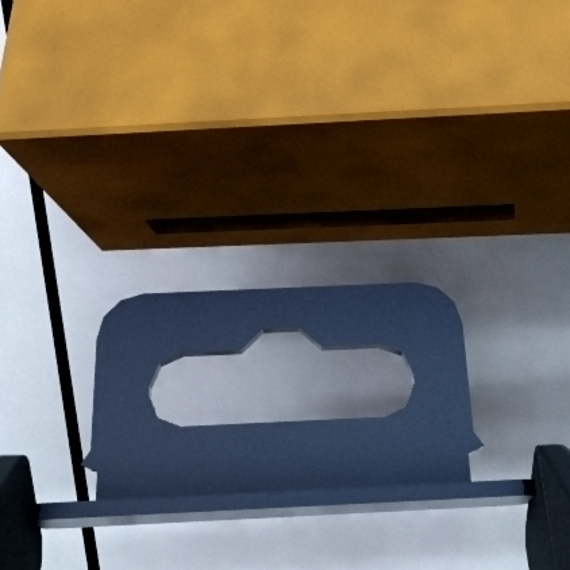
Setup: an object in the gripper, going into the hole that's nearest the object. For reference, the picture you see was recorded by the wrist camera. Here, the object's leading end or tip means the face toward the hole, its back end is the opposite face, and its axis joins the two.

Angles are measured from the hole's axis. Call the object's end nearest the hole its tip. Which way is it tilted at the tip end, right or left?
left
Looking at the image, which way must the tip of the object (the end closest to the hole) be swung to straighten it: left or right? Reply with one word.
right
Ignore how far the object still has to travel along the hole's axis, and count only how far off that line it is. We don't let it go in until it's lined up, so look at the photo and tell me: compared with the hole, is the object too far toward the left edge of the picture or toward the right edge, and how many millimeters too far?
Toward the left edge, 5 mm
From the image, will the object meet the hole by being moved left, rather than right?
No
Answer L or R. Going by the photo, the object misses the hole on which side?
L
